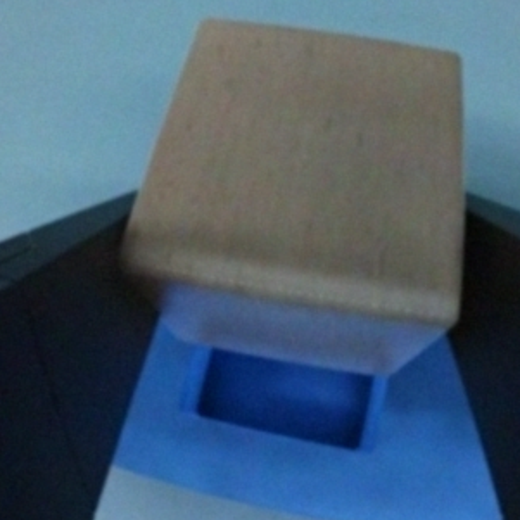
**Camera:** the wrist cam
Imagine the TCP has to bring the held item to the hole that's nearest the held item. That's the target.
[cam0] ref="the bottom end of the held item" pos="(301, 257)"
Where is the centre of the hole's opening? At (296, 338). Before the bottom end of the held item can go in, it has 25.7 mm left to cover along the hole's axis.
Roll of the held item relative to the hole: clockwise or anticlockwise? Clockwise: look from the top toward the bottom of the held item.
Anticlockwise

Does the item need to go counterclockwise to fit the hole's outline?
No

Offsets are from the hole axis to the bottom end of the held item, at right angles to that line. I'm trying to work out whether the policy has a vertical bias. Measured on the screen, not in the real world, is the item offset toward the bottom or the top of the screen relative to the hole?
Top

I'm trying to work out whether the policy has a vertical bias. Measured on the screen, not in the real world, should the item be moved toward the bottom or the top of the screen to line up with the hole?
Bottom

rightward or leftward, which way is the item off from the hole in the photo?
rightward

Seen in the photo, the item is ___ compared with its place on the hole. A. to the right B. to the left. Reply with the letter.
A

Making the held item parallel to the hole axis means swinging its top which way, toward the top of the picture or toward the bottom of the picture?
Down

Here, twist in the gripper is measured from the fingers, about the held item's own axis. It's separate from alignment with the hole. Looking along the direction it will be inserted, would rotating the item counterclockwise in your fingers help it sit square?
Yes

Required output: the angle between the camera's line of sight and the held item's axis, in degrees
21

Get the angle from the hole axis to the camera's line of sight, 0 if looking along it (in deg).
10

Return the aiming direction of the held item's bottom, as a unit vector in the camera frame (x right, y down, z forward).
[0.05, 0.44, 0.90]

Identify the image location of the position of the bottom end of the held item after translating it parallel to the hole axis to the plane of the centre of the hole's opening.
(299, 287)

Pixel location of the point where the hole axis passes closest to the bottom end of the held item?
(297, 317)

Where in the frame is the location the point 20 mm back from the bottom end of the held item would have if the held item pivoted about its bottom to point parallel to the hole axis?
(303, 222)
